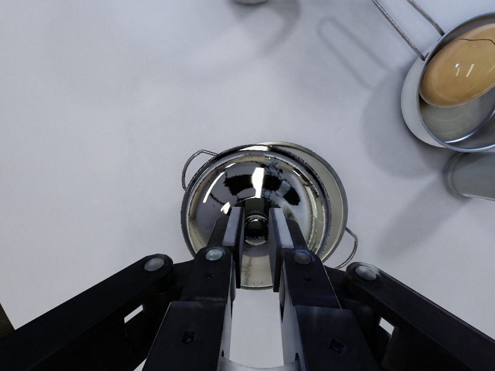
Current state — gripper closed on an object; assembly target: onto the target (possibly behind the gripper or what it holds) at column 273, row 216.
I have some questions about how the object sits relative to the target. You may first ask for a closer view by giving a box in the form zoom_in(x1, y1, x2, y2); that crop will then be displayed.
zoom_in(130, 90, 410, 370)
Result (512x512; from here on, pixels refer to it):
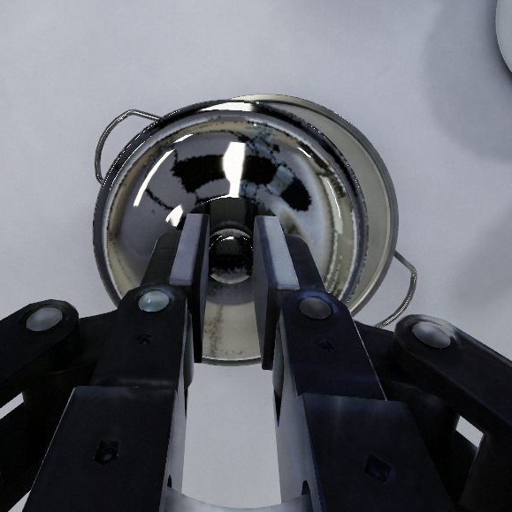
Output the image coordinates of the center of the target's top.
(262, 231)
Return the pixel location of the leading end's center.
(229, 239)
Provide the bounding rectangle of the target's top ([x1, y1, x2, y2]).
[128, 94, 398, 350]
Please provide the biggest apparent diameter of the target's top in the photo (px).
270 px
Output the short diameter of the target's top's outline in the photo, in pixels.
256 px
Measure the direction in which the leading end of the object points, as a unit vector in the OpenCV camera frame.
[0.03, -0.14, 0.99]
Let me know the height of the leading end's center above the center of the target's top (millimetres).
4.7 mm
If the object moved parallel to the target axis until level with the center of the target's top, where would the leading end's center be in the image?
(229, 234)
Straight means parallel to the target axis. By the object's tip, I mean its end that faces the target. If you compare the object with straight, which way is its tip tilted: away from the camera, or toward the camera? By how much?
Away from the camera, 3 degrees
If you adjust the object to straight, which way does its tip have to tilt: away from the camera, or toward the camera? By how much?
Toward the camera, 3 degrees
